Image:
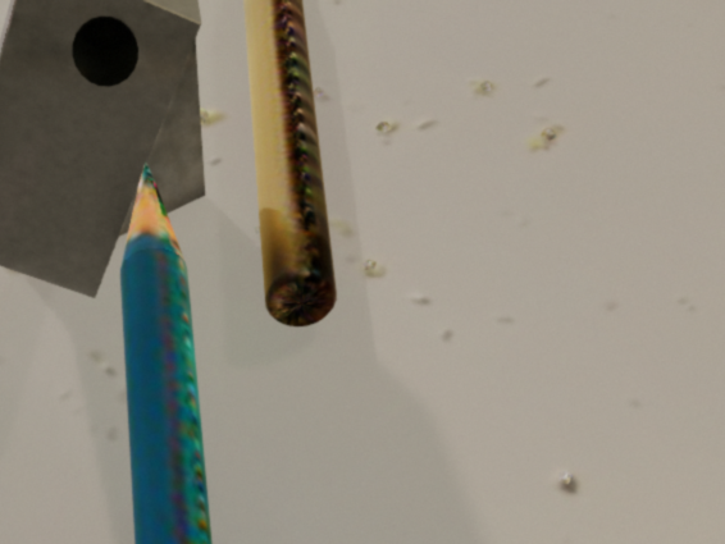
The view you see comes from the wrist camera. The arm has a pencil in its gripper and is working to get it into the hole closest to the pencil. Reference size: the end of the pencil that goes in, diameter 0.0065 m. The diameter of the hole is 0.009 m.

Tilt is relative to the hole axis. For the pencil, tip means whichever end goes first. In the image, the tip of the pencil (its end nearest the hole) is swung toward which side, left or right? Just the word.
left

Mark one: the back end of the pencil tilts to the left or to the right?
right

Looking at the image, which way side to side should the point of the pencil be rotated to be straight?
Right

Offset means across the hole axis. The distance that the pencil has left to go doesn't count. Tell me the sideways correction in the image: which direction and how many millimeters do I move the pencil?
Left, 5.1 mm

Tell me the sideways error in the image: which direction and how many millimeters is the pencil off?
Right, 5.1 mm

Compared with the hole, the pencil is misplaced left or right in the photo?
Right

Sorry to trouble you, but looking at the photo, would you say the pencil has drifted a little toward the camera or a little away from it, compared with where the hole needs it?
away

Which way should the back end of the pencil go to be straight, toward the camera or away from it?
Toward the camera, by 19.3°.

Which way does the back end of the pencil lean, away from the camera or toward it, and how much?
Away from the camera, 19.3 degrees.

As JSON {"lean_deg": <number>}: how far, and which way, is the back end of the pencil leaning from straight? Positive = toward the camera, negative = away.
{"lean_deg": -19.3}
